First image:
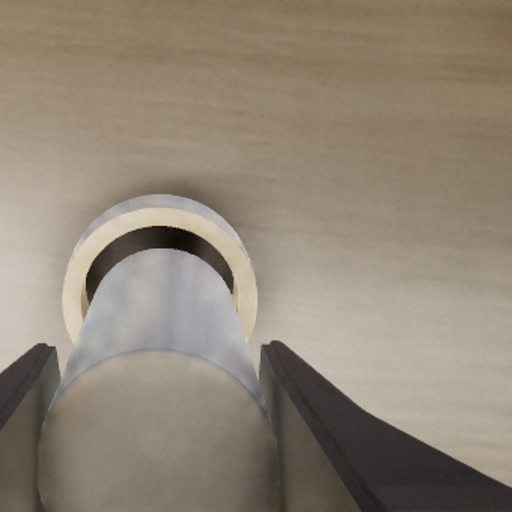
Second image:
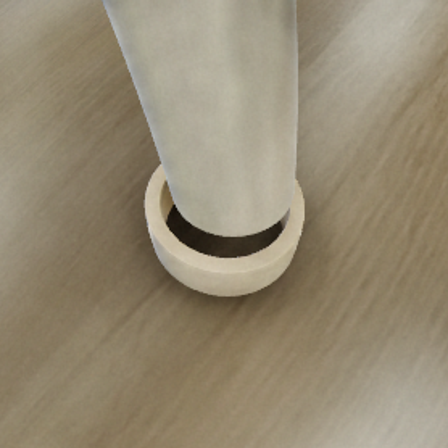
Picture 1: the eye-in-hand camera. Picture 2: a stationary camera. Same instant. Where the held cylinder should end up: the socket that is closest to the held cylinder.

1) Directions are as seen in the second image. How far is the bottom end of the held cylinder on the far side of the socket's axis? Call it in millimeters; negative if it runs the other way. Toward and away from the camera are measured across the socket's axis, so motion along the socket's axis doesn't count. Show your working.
The second image: leading end at [232, 186], socket at [224, 199]
The first image: leading end at [162, 319], socket at [159, 302]
Let g be the gap along the axis, d the offset away from the second image's camera, and s the offset to the right in the second image
s ≈ 1.8 mm
In the second image it looks 3.3 mm out along the axis: 0.56 g + 0.83 d - 0.01 s = 3.3
In the first image it looks 0.6 mm across the axis (right is positive): 0.9 d + 0.43 s = 0.6
Solving: g = 6.2 mm, d = -0.2 mm
=> -0.2

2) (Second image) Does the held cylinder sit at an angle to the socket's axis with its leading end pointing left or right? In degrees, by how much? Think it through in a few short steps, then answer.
Leading end at [232, 186]
30 mm back along its center line: [220, 93]
If it were straight, that would be at [234, 96]
The difference has a component of 14.4 px left
At about 5.37 px/mm, that's 14.4 / 5.37 = 2.7 mm
Its tail end leans asin(2.7 / 30) = 5° that way, so its leading end points right
=> right, 5 deg

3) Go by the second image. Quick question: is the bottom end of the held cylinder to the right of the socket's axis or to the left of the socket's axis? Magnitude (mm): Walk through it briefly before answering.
Leading end at [232, 186], socket at [224, 199]
Gap along the axis ≈ 6.3 mm
Pushed straight in, it lands at [232, 200]
Its miss has a component of 7.3 px right
Scale that way ≈ 4.02 px/mm
Offset = 7.3 / 4.02 = 1.8 mm
=> right, 1.8 mm

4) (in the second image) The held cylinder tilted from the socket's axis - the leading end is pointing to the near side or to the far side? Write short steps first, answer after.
If it were straight, the held cylinder would be seen about 36° from end-on
It's seen about 38° from end-on
Its tail end leans 38 - 36 = 2° to the far side, so its leading end points to the near side
=> near side
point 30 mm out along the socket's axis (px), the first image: [160, 349]
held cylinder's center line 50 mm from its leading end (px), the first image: [161, 385]
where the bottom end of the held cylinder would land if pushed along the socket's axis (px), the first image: [162, 310]

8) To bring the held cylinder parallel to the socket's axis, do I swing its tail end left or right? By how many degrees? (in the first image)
right, 1 deg
